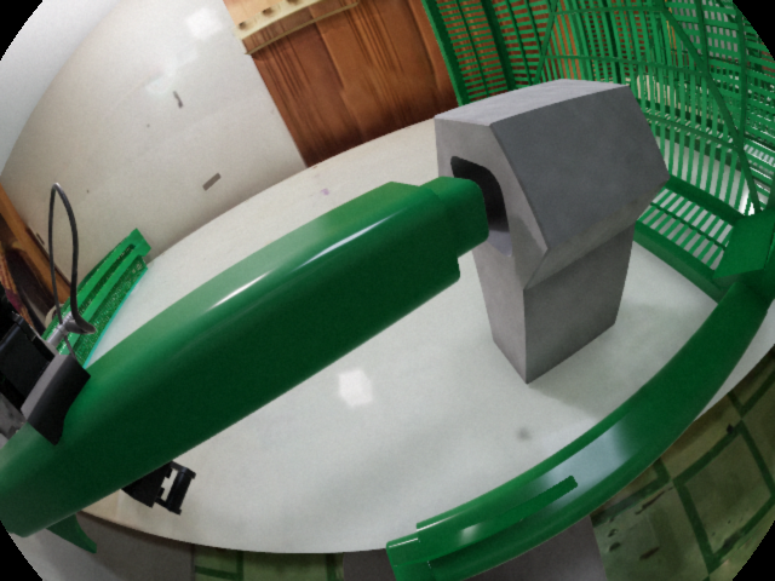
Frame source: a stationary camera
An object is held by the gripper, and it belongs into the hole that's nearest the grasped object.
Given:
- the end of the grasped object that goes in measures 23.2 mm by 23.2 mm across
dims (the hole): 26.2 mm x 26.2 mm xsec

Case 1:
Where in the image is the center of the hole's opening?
[480, 204]

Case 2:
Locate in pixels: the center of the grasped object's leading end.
[464, 206]

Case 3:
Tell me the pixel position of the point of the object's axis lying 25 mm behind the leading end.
[381, 252]

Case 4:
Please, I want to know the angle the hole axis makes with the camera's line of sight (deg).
67

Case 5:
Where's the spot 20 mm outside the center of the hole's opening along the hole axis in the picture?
[416, 235]

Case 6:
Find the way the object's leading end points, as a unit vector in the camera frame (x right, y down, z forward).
[0.82, -0.51, 0.27]

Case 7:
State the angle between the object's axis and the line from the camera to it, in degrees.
54

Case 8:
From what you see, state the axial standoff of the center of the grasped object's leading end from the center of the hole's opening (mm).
6.7

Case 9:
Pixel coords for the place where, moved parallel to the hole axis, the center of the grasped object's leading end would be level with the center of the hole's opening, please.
[486, 196]

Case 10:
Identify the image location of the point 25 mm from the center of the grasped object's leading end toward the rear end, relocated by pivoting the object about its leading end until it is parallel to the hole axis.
[374, 250]

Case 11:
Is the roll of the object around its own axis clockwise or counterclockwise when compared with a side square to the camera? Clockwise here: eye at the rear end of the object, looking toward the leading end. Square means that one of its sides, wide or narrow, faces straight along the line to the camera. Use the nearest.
Clockwise

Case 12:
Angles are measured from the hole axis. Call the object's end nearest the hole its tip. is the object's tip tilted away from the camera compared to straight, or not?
yes

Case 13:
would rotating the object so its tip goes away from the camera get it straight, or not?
no

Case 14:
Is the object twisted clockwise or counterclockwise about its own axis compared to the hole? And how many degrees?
2 deg counterclockwise

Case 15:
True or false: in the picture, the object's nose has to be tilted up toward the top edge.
False

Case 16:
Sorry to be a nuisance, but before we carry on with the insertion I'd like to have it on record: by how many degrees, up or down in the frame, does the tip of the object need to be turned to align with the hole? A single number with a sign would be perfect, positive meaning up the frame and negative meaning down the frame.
-3°

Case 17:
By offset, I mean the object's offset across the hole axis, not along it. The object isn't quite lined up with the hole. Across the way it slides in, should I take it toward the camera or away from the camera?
away

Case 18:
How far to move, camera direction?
5.9 mm away from the camera.
